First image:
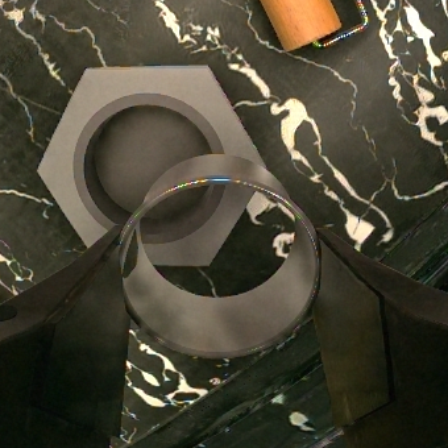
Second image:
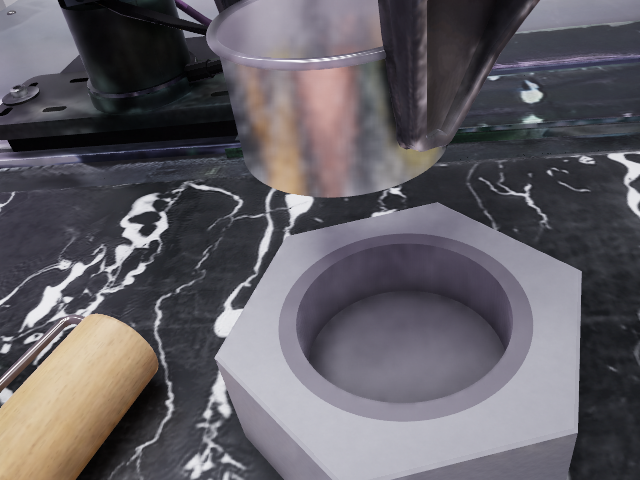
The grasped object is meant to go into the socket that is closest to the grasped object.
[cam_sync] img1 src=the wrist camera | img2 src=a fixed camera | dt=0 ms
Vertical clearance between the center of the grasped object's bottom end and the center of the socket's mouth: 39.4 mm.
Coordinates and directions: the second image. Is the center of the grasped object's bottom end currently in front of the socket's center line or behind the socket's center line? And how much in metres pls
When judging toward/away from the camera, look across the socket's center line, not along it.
0.030 m behind
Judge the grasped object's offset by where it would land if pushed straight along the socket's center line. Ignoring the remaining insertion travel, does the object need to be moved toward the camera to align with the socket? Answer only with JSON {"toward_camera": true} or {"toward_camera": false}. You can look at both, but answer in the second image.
{"toward_camera": true}
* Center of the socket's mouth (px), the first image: (148, 171)
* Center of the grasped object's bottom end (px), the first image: (217, 231)
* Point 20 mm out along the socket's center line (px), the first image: (141, 184)
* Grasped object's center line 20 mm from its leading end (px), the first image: (218, 255)
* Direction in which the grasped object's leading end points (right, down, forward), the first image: [-0.03, -0.21, 0.98]
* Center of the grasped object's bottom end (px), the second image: (344, 138)
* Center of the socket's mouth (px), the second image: (401, 312)
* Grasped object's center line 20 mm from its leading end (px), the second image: (337, 69)
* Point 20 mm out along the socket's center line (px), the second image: (397, 258)
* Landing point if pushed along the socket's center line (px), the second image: (358, 246)
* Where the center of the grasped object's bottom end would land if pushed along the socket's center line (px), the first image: (216, 197)
